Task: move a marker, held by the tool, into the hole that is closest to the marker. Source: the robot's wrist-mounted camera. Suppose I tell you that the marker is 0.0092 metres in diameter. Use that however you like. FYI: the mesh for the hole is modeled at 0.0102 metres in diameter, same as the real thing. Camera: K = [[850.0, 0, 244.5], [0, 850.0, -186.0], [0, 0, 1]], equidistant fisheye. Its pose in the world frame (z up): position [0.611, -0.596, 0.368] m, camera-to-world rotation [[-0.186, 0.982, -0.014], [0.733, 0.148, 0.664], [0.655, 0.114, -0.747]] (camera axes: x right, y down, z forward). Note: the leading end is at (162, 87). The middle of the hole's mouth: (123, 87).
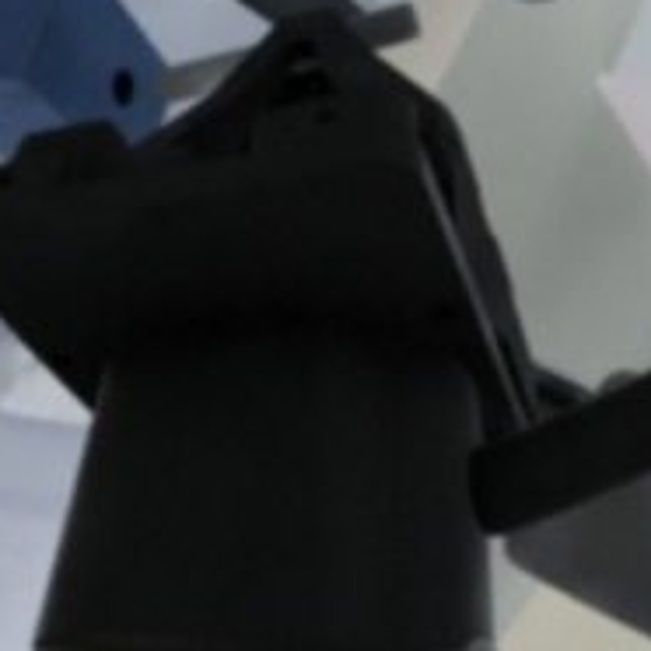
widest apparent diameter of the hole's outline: 39 px
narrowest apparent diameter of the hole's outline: 21 px
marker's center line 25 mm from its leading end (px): (255, 63)
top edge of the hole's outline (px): (123, 67)
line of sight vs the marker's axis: 67.1 deg
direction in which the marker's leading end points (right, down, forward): [-0.92, 0.32, 0.21]
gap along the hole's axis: 9.8 mm
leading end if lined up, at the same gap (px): (157, 88)
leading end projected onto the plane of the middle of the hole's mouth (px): (128, 86)
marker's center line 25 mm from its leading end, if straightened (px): (255, 87)
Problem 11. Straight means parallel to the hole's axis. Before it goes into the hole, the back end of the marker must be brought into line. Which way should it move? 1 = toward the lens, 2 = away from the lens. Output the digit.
1
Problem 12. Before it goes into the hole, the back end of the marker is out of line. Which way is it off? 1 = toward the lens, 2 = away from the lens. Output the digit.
2
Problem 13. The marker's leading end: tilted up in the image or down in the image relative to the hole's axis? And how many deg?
13.2 deg down
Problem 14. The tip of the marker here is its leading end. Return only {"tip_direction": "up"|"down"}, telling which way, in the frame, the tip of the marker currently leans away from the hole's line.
{"tip_direction": "down"}
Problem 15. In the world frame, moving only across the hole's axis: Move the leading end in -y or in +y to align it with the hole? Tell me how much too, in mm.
2.4 mm -y
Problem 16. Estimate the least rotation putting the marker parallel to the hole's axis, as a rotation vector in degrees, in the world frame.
[7, 12, -3]
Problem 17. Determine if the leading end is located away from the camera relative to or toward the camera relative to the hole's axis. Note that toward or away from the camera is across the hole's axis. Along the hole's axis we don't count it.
away
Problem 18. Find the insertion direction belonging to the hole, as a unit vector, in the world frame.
[0.30, -0.40, -0.87]
